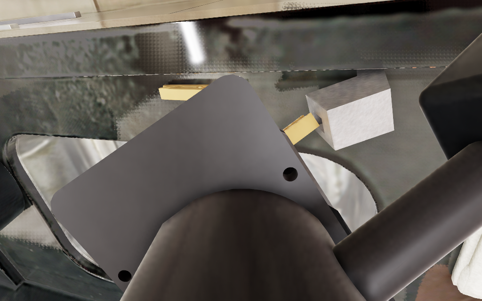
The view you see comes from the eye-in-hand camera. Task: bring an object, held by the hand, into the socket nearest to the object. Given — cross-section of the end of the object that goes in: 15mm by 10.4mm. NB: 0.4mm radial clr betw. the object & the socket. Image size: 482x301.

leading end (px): [310, 120]
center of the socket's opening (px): [318, 122]
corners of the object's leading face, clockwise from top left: [302, 115], [310, 112], [319, 125], [310, 127]
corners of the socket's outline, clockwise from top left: [313, 111], [321, 118], [324, 133], [316, 125]
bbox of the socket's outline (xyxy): [313, 111, 324, 133]
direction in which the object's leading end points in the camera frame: [0.80, -0.59, 0.13]
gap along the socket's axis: 4.7 mm
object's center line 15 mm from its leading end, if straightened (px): [289, 127]
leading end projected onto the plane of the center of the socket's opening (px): [317, 117]
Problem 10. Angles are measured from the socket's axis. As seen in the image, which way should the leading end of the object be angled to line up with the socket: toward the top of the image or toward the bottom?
bottom
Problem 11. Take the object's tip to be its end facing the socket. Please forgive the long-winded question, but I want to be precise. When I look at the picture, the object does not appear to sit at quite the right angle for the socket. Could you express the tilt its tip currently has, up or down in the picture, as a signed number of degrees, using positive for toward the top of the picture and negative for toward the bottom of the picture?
+17°
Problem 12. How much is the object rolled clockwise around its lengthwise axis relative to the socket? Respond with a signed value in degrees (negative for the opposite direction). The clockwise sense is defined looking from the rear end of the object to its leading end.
-20
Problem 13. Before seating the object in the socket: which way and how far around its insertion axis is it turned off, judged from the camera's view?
counterclockwise 20°
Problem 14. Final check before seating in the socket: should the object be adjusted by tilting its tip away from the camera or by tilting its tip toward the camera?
It should be adjusted by tilting its tip 10° toward the camera.
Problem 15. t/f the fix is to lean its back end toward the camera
false
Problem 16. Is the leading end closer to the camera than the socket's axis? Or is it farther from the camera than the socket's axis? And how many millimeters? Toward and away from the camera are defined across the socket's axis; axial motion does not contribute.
Can't tell exactly from this view: somewhere between 1.0 mm closer and 10.0 mm farther. I'd look again from closer, or from another side.
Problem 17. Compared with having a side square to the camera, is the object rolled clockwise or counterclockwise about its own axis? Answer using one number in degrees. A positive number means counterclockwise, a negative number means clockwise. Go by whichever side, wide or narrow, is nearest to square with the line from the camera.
-10
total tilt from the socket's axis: 20 deg
